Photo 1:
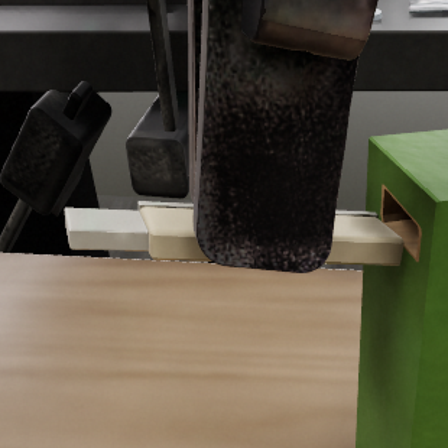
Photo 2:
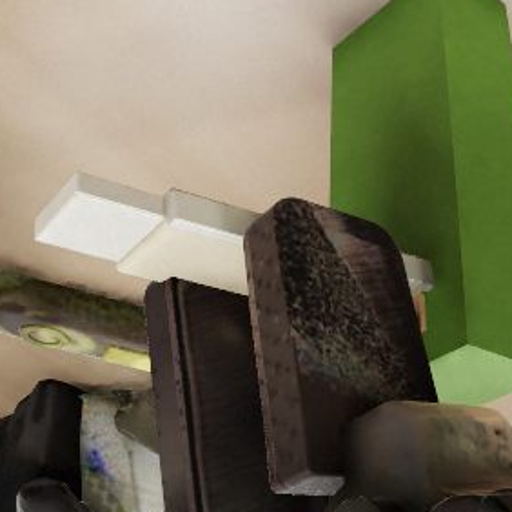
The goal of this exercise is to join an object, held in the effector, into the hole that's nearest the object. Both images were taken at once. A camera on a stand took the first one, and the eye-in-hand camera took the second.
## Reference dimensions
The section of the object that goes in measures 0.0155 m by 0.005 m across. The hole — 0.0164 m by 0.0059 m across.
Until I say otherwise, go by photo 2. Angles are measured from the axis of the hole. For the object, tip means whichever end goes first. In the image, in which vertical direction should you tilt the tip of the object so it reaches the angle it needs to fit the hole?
Down
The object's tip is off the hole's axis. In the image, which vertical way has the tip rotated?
Up
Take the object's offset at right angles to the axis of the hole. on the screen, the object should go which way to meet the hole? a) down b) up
a
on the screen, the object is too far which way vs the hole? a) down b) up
b
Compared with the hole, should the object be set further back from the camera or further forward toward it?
Further back
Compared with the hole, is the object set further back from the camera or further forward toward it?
Further forward
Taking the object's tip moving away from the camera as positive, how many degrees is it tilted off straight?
5°
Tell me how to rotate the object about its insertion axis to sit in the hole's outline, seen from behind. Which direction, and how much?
Clockwise, 6 degrees
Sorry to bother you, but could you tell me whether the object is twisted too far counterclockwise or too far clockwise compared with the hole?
Counterclockwise
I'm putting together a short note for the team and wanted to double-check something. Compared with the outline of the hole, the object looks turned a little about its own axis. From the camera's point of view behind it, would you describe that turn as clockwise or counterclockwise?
Counterclockwise
